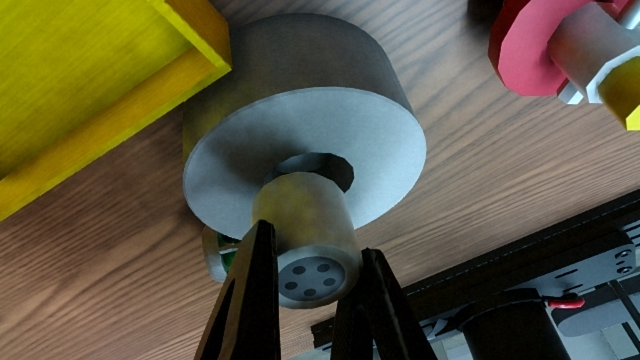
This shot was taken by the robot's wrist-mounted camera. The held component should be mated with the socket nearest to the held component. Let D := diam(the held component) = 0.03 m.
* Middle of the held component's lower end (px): (298, 205)
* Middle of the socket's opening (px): (309, 183)
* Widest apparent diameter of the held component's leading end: 90 px
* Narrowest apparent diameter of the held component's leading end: 66 px
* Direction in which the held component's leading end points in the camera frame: [-0.15, -0.63, 0.77]
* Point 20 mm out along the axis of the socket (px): (320, 232)
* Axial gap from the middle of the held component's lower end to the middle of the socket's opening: 11.0 mm
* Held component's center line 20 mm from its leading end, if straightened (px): (308, 260)
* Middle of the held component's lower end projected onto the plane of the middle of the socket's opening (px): (292, 178)
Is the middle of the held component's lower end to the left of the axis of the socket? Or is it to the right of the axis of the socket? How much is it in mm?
5.2 mm left
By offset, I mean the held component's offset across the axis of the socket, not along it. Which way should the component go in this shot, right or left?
It should go right.
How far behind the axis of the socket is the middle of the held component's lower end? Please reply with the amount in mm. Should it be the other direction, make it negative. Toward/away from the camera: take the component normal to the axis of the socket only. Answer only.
-4.6
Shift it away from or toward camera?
Away
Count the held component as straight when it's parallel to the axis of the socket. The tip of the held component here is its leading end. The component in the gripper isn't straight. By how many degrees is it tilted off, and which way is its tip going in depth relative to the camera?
13.2°, tip away from the camera
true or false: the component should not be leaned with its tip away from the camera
true
